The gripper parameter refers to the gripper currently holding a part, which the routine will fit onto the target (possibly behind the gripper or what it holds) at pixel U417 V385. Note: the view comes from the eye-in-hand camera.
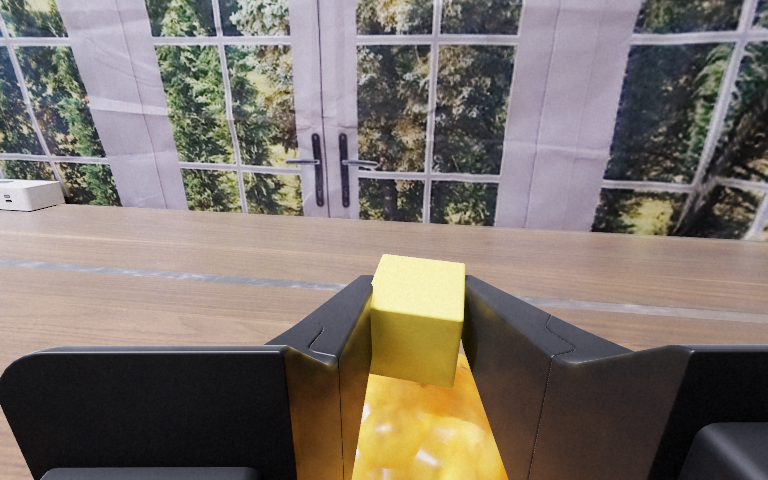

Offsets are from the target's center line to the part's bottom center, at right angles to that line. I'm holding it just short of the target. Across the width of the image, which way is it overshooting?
To the left.
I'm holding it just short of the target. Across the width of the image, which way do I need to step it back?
To the right.
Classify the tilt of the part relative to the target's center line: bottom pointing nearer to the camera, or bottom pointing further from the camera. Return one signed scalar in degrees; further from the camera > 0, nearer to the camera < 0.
11
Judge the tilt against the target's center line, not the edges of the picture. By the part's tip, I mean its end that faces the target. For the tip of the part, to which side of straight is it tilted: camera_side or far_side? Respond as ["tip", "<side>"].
["tip", "far_side"]
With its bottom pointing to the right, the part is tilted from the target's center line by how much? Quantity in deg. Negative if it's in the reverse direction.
-1
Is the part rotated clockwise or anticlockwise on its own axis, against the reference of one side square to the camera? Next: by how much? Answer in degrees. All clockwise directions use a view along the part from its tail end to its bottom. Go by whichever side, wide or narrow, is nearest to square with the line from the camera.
Clockwise, 5°
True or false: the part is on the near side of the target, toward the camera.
False
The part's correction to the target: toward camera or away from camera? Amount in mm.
Toward camera, 2.9 mm.
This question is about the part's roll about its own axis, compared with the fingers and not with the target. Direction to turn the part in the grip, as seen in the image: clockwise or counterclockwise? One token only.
counterclockwise
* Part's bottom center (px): (413, 348)
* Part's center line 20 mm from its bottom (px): (417, 295)
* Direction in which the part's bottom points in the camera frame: [-0.01, 0.86, 0.50]
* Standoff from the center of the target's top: 11.3 mm
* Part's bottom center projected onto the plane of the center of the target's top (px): (412, 378)
